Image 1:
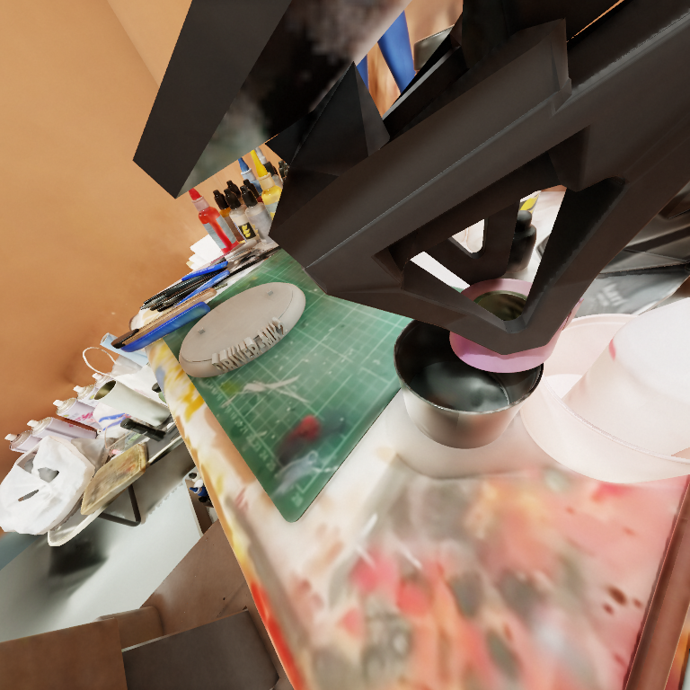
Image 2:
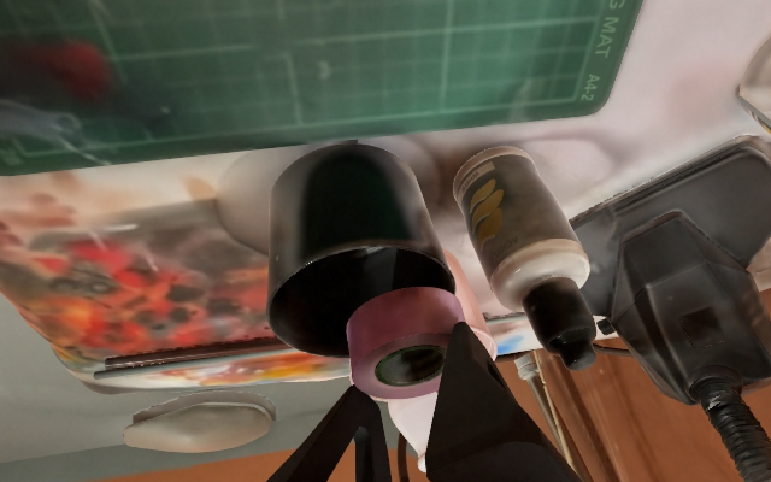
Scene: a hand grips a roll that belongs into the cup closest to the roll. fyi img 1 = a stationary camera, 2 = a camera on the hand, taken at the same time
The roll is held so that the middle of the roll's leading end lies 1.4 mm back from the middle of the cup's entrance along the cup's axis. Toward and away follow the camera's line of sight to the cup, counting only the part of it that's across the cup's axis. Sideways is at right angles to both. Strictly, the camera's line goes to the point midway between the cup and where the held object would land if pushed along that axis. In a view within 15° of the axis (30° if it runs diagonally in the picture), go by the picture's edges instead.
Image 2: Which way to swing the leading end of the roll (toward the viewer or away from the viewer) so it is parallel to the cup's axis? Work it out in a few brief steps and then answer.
Leading end at (404,322)
10 mm back along its center line: (410,346)
If it were straight, that would be at (410,347)
The difference has a component of 0.5 px toward the viewer
At about 1.44 px/mm, that's 0.5 / 1.44 = 0.3 mm
Its rear end leans asin(0.3 / 10) = 2° that way, so its leading end points away from the viewer
=> toward
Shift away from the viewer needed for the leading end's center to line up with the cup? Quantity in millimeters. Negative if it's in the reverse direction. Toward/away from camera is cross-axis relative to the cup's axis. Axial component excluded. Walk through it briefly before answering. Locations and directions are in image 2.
Image 2: leading end at (404,322), cup at (363,308)
Image 1: leading end at (496,336), cup at (460,350)
Let g be the gap along the axis, d the offset away from image 2's camera, and s the offset to the right in image 2
s ≈ 13.1 mm
In image 2 it looks 7.5 mm out along the axis: 0.83 g + 0.56 d - 0.03 s = 7.5
In image 1 it looks 14.8 mm across the axis (right is positive): 0.97 d + 0.26 s = 14.8
Solving: g = 1.6 mm, d = 11.7 mm
=> -11.7
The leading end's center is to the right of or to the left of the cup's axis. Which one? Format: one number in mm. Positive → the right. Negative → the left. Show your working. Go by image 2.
Leading end at (404,322), cup at (363,308)
Gap along the axis ≈ 1.4 mm
Pushed straight in, it lands at (404,319)
Its miss has a component of 37.3 px to the right
Scale that way ≈ 2.84 px/mm
Offset = 37.3 / 2.84 = 13.1 mm
=> +13.1
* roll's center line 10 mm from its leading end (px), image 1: (500,322)
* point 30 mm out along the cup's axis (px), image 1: (466,304)
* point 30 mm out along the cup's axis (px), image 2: (377,390)
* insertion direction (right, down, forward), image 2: [-0.17, -0.73, 0.66]
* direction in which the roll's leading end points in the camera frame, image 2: [-0.17, -0.71, 0.68]
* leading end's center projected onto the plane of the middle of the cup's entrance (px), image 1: (496,338)
